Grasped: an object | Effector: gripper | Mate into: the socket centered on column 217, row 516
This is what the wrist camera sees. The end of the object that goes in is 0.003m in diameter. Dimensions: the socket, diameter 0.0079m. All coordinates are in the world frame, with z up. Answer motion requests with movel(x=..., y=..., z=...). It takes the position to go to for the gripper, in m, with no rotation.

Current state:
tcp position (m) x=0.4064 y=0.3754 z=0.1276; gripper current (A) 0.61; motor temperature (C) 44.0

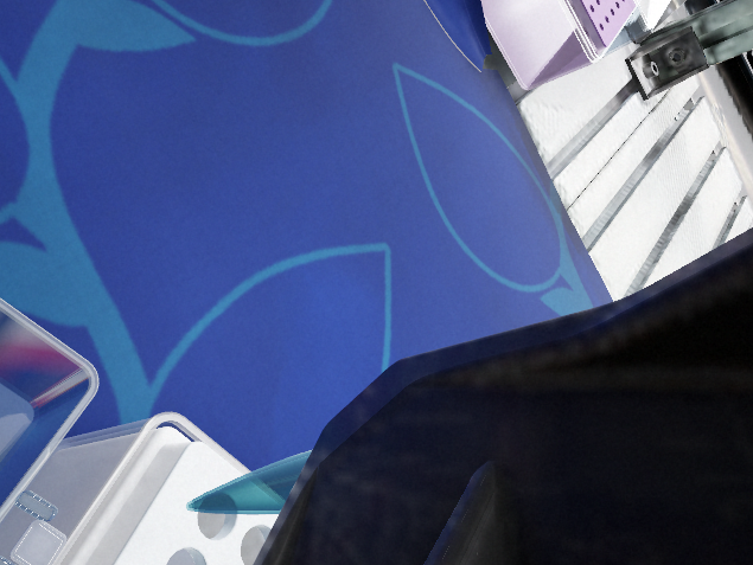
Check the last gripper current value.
0.61 A
